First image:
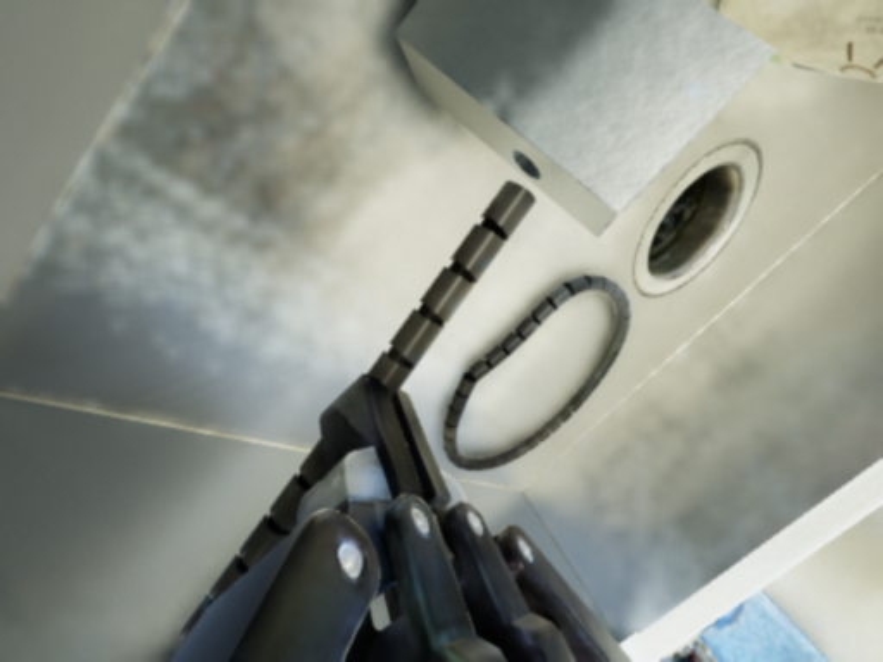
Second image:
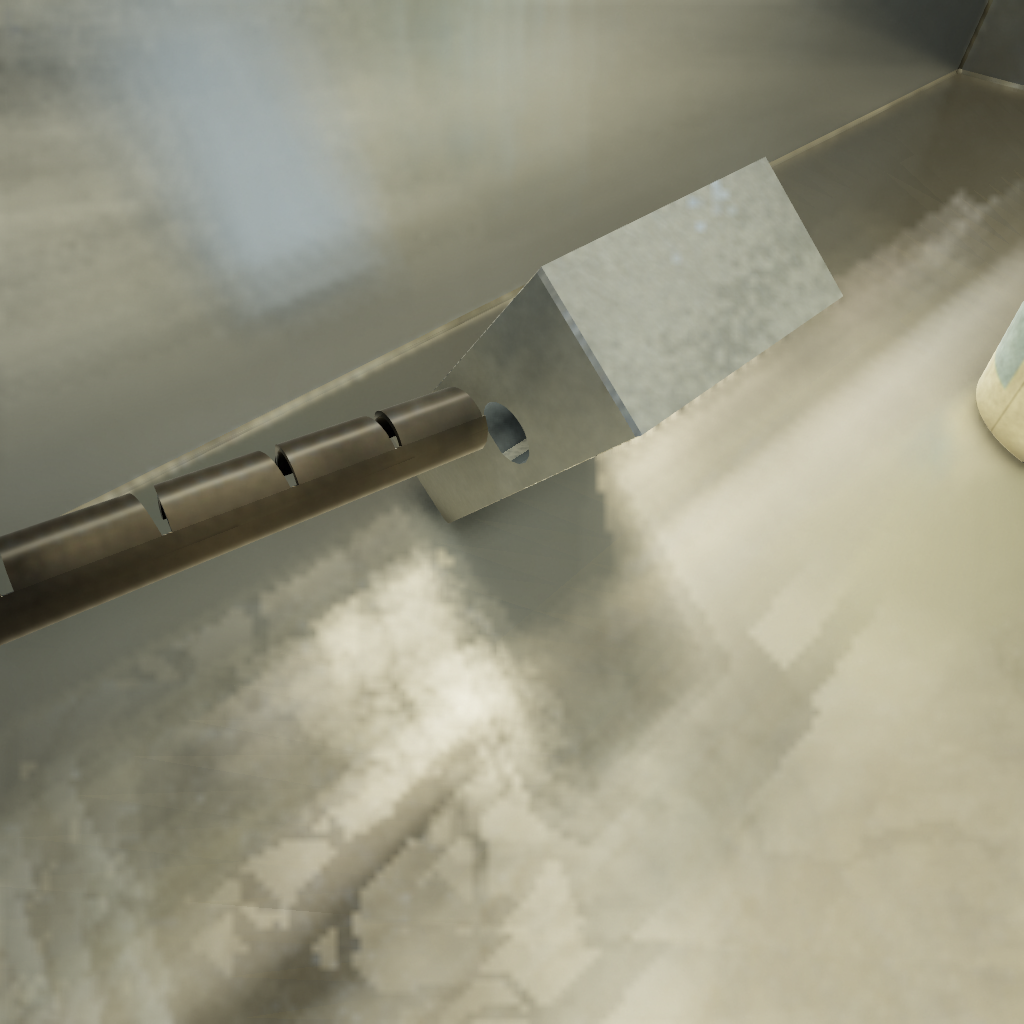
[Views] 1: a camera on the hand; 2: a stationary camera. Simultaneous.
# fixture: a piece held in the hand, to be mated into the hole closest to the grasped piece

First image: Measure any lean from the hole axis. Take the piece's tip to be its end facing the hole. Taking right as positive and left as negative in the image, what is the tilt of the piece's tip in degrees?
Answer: -5.7°
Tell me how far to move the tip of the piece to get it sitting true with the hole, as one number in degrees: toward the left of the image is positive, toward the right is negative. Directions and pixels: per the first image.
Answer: -5.7°
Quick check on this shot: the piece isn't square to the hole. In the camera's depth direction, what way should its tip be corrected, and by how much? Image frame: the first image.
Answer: Toward the camera, 9.7°
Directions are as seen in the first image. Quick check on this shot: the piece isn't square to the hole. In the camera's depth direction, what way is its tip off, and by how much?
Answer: Away from the camera, 9.7°
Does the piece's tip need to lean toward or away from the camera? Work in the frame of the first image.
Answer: It needs to lean toward the camera.
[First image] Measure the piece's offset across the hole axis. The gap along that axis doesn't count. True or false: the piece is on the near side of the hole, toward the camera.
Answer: True
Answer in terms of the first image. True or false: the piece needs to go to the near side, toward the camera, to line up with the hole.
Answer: False
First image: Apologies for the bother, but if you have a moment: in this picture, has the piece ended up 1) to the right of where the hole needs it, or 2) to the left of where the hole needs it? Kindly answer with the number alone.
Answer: 1
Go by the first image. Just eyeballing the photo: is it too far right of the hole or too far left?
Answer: It's too far right.
